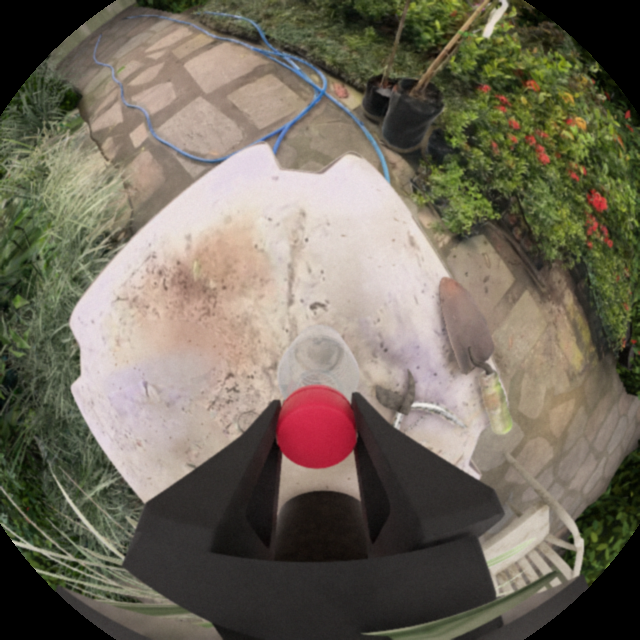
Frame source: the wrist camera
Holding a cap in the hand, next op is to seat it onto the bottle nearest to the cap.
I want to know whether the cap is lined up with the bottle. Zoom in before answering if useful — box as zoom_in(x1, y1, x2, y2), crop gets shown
zoom_in(250, 340, 390, 480)
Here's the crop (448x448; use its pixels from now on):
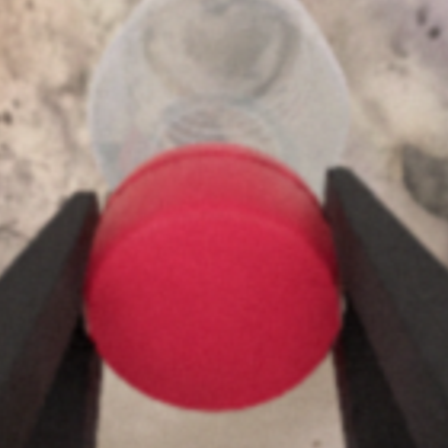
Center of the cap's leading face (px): (213, 248)
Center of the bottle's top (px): (214, 204)
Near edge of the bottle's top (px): (217, 135)
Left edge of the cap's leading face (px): (97, 242)
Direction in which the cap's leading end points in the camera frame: [-0.01, -0.13, 0.99]
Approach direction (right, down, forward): [0.00, -0.05, 1.00]
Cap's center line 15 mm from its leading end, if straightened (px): (211, 298)
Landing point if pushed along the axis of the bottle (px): (216, 176)
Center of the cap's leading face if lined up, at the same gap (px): (211, 281)

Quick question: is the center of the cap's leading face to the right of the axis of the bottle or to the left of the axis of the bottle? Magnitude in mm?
0 mm

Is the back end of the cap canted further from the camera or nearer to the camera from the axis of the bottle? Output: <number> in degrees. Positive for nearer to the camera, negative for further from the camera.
-4.8

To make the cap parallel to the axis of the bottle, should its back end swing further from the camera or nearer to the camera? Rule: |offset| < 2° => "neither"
Nearer

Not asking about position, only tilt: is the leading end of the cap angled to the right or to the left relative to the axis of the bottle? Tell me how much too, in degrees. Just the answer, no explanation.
Left, 0.8°

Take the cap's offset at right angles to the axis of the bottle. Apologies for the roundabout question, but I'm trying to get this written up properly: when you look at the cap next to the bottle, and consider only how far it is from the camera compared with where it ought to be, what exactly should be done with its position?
Move it farther from the camera

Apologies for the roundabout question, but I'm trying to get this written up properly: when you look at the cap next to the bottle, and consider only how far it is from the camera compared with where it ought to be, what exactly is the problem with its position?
It's too close to the camera
